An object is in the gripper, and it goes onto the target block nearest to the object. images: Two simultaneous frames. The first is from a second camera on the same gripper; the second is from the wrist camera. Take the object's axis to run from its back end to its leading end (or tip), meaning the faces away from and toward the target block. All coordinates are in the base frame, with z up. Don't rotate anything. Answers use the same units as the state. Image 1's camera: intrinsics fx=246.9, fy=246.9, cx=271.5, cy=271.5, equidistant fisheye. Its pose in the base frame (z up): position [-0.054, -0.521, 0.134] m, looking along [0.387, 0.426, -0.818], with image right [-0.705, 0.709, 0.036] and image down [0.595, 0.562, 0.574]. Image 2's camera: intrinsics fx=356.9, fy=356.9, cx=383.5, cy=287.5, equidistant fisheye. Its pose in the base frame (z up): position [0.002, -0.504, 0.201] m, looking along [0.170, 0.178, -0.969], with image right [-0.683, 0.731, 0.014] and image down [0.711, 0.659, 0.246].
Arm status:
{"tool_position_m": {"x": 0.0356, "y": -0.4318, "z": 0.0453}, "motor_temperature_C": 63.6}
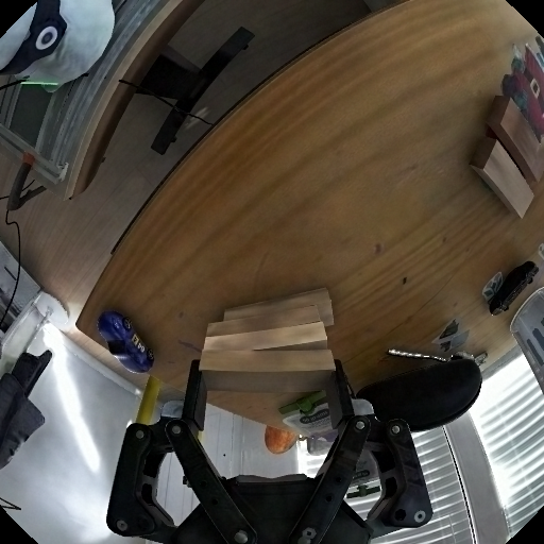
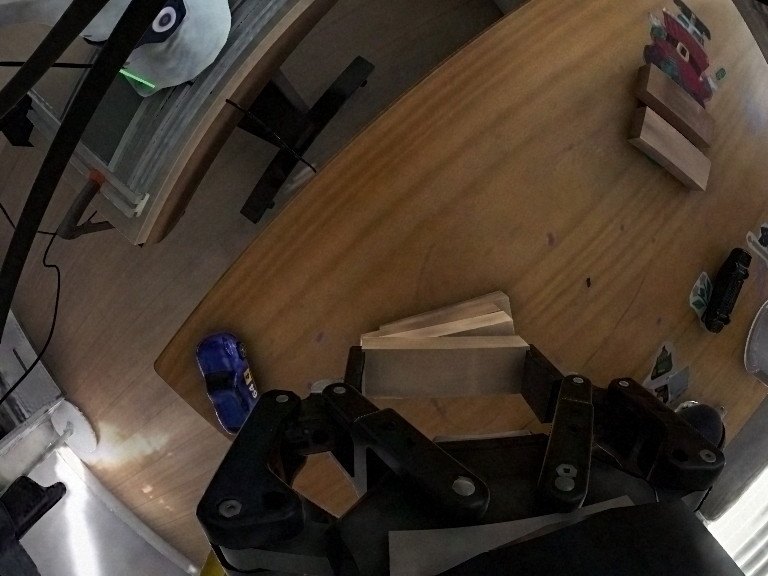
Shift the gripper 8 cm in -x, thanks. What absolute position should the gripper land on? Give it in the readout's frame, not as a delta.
{"x": -0.0444, "y": -0.4318, "z": 0.0453}

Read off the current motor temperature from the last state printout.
63.6 C

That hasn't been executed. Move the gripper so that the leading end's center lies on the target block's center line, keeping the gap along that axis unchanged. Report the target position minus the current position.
{"x": 0.0002, "y": 0.0001, "z": 0.0000}
